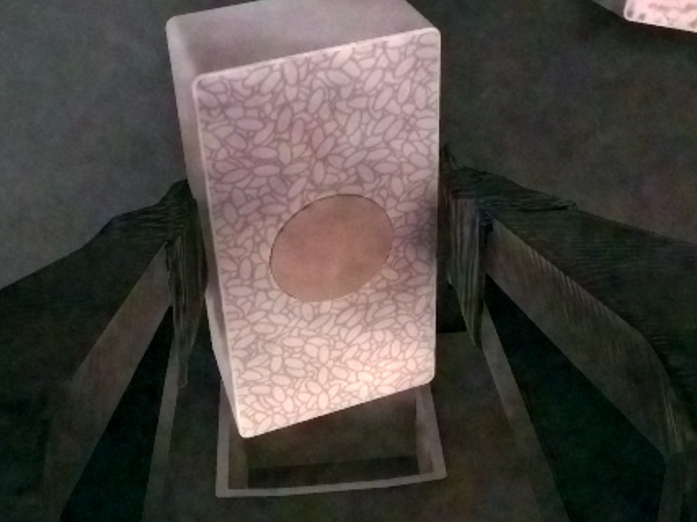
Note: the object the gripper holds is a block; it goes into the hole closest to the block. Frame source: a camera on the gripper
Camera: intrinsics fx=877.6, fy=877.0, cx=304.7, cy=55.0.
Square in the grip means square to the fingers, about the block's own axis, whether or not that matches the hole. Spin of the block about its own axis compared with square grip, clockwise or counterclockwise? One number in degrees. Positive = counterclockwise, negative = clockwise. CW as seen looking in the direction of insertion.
15
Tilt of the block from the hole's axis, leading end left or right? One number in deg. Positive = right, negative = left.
-1
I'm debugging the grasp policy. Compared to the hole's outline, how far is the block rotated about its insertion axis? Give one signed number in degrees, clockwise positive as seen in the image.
-16°
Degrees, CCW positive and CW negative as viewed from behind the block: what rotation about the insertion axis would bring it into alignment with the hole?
-16°
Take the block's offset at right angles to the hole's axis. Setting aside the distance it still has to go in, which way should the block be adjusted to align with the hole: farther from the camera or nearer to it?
Nearer
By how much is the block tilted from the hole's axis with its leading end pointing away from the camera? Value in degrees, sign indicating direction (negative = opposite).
-7
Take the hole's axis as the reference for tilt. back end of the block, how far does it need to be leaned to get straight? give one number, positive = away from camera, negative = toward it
-7°
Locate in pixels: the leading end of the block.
(321, 367)
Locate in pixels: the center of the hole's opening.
(327, 426)
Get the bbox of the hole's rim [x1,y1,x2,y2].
[227, 367, 434, 492]
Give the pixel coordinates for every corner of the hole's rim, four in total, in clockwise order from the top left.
(230, 382), (416, 367), (434, 475), (227, 492)
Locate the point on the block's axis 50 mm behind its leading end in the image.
(304, 137)
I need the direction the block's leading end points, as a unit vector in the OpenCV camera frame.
[0.06, 0.89, 0.46]
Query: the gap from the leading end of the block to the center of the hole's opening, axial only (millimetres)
16.8 mm
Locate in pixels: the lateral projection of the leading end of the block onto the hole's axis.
(321, 372)
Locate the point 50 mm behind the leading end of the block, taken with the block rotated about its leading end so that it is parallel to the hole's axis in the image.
(299, 161)
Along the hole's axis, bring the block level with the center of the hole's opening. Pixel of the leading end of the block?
(327, 421)
